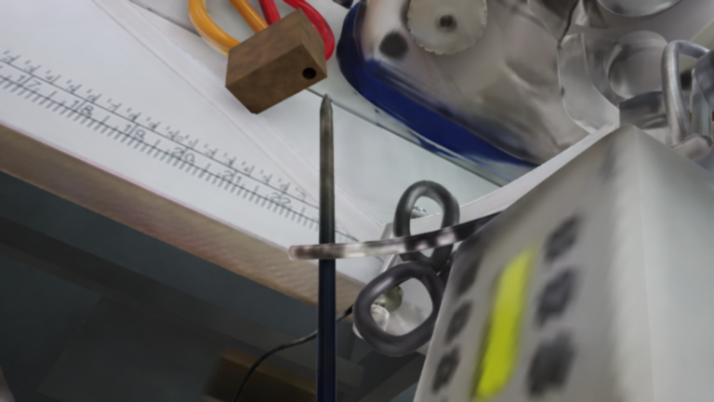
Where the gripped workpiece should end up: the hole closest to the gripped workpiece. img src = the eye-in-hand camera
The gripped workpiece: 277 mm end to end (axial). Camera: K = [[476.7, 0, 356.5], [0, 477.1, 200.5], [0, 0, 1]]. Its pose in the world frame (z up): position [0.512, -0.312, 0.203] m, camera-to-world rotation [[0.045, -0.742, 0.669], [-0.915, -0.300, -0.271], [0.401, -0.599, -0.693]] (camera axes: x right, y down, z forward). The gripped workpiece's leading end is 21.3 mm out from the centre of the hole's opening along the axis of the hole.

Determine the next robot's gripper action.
Swing the gripped workpiece's tail end 4 degrees to the right and 2 degrees toward the viewer, pivoting on its leading end. Shift the gripped workpiece 7.6 mm to the left and 2.7 mm away from the viewer. Then slide it straight in.

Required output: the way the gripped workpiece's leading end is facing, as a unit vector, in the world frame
[0.99, 0.11, 0.07]

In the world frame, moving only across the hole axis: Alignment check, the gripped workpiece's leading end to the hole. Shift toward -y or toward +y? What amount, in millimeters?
+y, 5.7 mm

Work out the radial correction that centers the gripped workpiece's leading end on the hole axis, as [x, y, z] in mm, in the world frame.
[-0.9, 5.7, -5.6]

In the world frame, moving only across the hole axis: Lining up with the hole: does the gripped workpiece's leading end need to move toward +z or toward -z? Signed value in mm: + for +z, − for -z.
-5.6
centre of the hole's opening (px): (309, 73)
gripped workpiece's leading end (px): (326, 94)
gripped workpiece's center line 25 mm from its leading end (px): (325, 130)
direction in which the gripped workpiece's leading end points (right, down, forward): [-0.03, -0.81, 0.59]
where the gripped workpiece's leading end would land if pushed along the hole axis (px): (323, 68)
